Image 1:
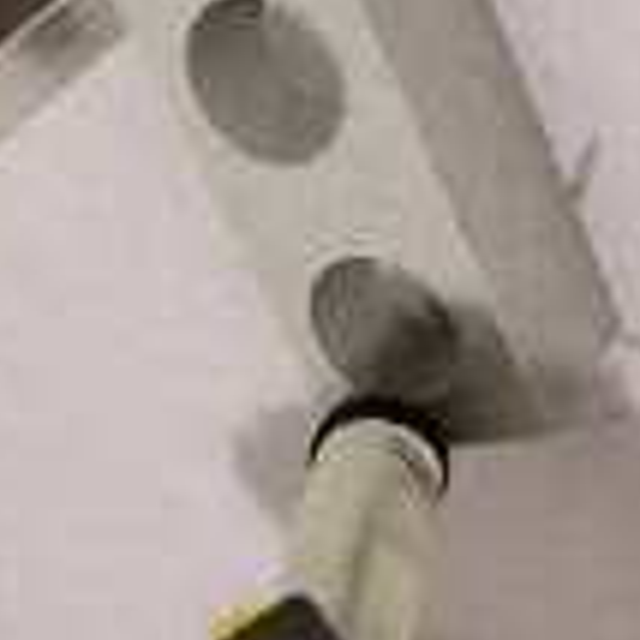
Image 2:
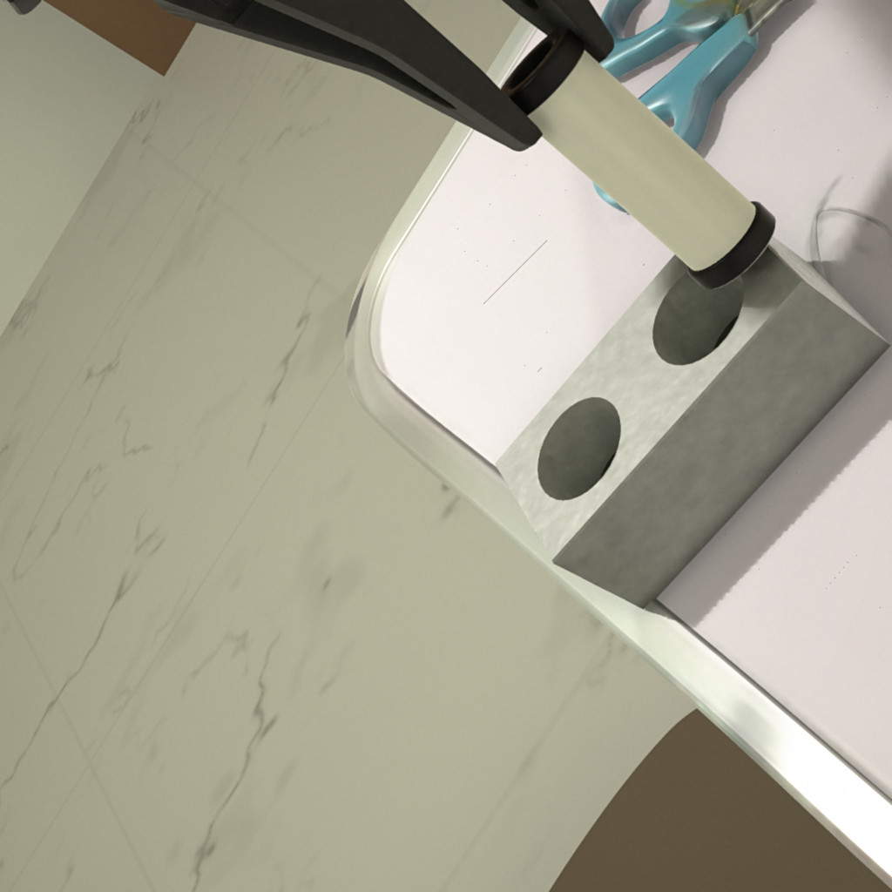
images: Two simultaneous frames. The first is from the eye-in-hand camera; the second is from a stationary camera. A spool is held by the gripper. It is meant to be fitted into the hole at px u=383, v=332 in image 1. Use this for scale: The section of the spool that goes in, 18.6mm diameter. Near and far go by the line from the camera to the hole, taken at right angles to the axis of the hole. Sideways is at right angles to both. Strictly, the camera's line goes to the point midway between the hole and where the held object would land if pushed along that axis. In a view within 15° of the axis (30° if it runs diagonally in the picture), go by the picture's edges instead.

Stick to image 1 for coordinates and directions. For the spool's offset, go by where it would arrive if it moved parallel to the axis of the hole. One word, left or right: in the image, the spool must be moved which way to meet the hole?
left
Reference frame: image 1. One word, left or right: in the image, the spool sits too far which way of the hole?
right
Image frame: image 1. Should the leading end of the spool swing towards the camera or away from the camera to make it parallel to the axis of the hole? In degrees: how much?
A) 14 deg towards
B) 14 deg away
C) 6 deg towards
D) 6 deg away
A
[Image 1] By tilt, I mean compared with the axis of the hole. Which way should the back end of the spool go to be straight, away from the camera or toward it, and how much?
Away from the camera, 14 degrees.
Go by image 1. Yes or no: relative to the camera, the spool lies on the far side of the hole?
Yes
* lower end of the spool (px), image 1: [382, 450]
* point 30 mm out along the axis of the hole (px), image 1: [260, 471]
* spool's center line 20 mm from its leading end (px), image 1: [361, 550]
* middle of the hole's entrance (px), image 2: [697, 312]
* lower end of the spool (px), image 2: [739, 253]
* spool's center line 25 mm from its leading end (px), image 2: [648, 165]
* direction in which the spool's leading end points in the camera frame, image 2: [0.73, 0.62, 0.30]
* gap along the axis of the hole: 5.4 mm
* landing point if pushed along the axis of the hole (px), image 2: [757, 266]
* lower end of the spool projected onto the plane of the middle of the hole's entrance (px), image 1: [401, 426]
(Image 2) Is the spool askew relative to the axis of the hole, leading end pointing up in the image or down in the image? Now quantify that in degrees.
7 deg down
